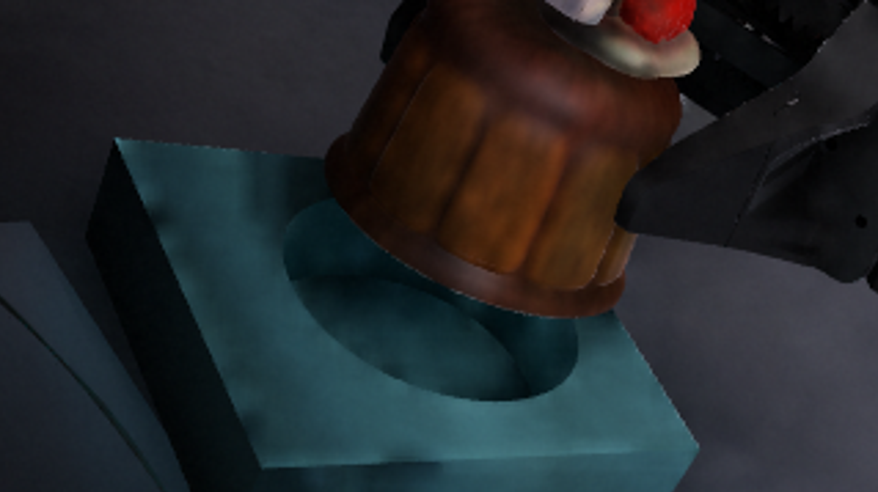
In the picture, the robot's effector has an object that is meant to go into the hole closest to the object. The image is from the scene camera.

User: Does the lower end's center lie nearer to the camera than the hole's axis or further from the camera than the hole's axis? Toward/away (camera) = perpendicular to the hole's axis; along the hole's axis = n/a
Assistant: nearer
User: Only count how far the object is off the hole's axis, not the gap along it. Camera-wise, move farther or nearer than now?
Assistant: Farther
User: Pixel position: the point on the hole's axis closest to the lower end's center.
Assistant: (474, 215)
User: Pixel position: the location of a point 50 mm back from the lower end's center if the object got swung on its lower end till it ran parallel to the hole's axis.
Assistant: (573, 27)
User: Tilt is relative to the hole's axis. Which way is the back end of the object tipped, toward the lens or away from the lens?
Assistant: Away from the lens
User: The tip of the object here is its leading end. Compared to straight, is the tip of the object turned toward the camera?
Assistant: Yes
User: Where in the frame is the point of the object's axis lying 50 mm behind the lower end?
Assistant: (576, 13)
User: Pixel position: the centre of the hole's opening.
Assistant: (436, 294)
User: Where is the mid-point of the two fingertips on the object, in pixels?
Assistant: (513, 134)
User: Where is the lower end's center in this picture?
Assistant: (475, 230)
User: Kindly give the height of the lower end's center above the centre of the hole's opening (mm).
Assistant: 22.1 mm
